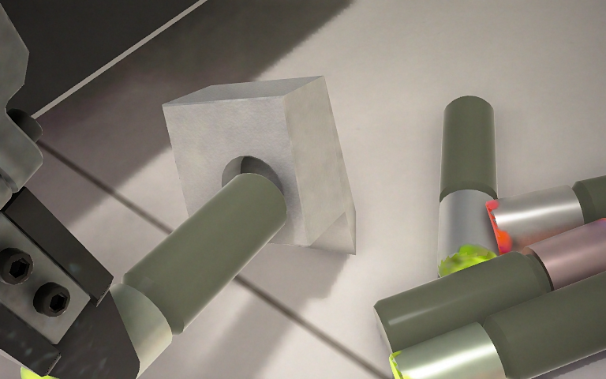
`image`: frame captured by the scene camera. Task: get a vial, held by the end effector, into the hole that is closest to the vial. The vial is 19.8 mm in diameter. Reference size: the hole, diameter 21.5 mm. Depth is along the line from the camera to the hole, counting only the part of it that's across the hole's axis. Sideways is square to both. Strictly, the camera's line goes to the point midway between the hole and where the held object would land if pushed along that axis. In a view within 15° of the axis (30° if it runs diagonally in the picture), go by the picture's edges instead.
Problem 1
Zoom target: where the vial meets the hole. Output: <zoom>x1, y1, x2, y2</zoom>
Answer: <zoom>70, 89, 360, 379</zoom>
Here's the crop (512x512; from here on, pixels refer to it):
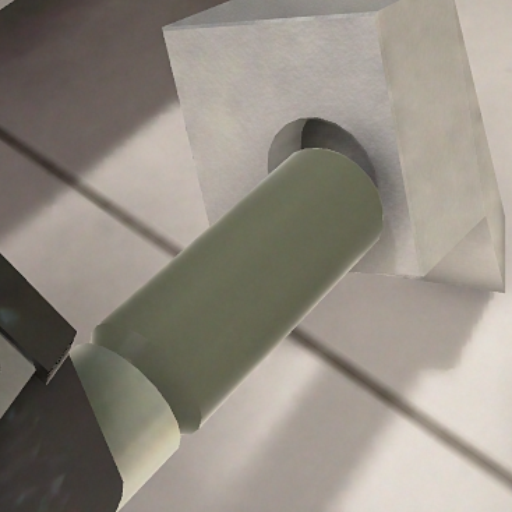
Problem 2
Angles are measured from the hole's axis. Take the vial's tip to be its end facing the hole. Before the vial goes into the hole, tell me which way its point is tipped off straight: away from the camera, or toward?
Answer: Toward
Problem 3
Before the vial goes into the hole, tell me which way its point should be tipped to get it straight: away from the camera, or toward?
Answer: Away
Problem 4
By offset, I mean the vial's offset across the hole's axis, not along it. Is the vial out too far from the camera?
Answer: No
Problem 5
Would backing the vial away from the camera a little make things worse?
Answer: No
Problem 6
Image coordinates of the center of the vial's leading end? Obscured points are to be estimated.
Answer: (339, 193)
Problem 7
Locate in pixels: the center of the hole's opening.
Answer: (321, 178)
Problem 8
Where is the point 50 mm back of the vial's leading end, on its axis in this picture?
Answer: (128, 395)
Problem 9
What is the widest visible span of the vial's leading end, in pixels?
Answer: 116 px
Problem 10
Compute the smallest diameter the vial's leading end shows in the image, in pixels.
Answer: 71 px
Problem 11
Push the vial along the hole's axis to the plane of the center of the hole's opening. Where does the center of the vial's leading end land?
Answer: (349, 185)
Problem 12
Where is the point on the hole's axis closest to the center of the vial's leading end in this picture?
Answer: (310, 185)
